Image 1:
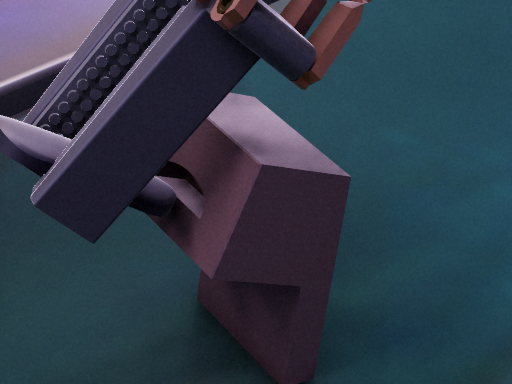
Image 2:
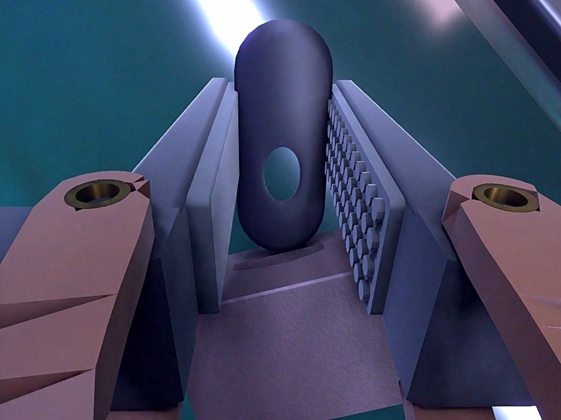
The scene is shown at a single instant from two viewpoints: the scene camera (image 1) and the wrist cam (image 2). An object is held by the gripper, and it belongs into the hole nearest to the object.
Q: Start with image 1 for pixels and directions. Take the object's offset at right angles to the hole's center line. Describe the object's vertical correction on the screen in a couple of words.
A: Move it up
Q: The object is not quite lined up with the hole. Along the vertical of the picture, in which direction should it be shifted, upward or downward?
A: Upward
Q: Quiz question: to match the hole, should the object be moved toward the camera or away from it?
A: Toward it
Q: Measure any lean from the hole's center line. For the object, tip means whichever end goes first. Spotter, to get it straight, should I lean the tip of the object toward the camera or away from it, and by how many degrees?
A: Away from the camera, 10°
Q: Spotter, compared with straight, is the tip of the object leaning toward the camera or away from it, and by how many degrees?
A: Toward the camera, 10°
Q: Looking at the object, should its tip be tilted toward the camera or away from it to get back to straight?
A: away
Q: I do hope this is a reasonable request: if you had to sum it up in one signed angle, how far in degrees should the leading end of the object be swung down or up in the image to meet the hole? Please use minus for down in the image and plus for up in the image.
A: +13°
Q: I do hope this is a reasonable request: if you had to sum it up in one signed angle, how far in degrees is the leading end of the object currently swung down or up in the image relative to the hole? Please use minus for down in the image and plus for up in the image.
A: -13°
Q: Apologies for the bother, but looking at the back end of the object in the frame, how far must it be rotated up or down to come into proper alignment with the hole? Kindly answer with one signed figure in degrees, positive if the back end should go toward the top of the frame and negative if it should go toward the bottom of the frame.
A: -13°
